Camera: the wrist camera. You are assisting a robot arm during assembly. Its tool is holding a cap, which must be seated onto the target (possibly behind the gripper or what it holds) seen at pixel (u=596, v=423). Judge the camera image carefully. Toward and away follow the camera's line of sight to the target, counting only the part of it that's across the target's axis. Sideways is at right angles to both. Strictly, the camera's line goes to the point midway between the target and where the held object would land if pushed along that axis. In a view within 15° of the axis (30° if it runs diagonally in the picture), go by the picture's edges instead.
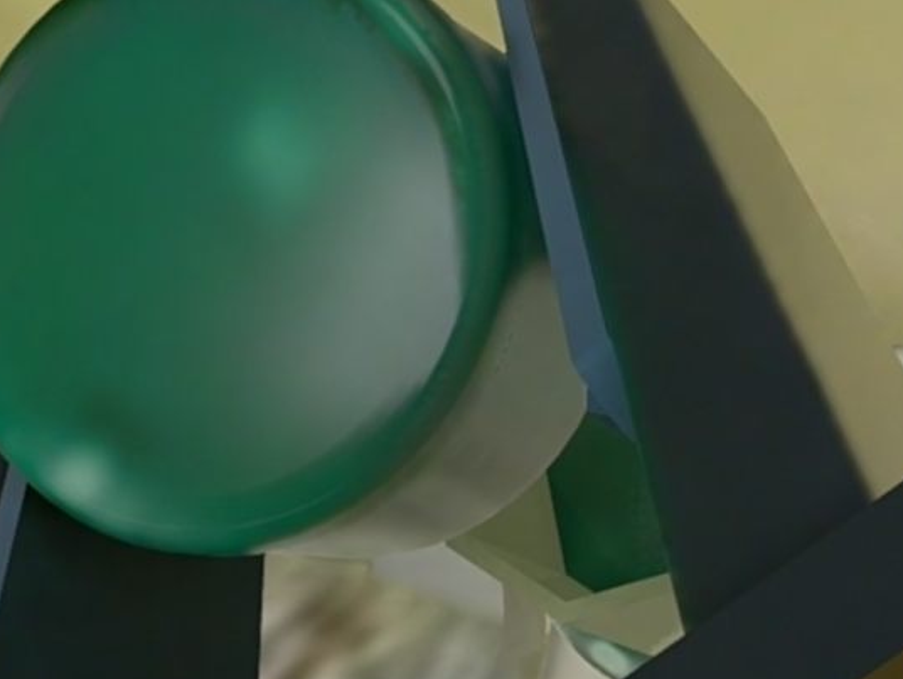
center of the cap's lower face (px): [364, 284]
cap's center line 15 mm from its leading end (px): [263, 248]
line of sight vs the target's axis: 26°
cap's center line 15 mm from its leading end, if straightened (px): [245, 217]
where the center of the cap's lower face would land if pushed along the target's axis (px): [548, 385]
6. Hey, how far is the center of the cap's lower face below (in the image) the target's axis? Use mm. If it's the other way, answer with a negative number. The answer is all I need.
-0.7
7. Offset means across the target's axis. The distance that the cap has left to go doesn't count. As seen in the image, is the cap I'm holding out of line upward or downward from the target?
upward
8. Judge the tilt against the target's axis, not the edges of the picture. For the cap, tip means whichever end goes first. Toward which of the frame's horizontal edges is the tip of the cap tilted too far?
Toward the top edge
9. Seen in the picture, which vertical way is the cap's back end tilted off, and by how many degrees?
Down, 4°
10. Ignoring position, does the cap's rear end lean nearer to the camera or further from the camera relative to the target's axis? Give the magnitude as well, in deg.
8° nearer
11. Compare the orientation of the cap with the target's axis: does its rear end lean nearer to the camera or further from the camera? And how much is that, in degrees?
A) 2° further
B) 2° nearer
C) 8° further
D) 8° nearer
D
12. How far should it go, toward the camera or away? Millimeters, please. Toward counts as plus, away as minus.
+4.9 mm
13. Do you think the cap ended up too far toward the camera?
No
